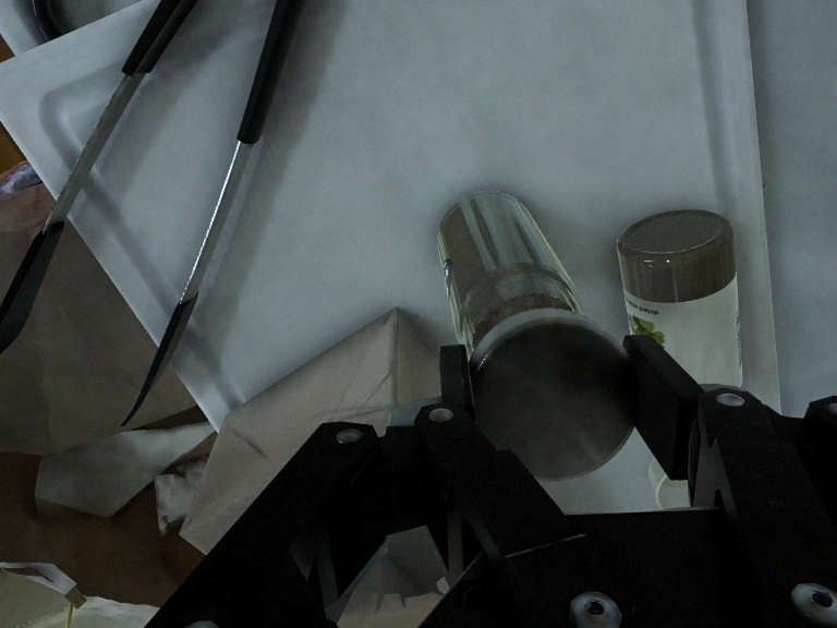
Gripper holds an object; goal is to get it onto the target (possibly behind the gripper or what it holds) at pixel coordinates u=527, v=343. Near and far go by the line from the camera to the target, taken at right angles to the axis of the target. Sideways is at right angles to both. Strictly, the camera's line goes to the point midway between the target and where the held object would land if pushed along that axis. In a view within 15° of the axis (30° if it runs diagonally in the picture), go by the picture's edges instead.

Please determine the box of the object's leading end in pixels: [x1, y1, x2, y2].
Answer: [463, 307, 626, 463]
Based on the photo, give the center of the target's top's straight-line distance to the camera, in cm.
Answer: 19.6 cm
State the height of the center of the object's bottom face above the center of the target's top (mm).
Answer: 26.4
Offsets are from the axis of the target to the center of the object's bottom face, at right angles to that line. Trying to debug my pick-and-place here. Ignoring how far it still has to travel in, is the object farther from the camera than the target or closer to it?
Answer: Closer
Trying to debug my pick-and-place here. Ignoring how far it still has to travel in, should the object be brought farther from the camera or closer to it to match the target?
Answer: Farther
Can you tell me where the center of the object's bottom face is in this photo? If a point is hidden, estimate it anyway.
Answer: (544, 387)
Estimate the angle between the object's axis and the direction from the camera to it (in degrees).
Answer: 20
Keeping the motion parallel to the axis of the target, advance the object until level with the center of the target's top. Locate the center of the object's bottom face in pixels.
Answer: (525, 337)
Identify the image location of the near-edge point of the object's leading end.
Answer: (513, 314)
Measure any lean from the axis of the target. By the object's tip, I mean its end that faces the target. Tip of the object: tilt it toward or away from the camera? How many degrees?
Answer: Toward, 19°
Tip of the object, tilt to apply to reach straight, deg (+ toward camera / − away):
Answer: 19°
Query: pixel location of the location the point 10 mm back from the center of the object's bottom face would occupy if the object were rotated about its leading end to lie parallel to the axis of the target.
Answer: (553, 409)
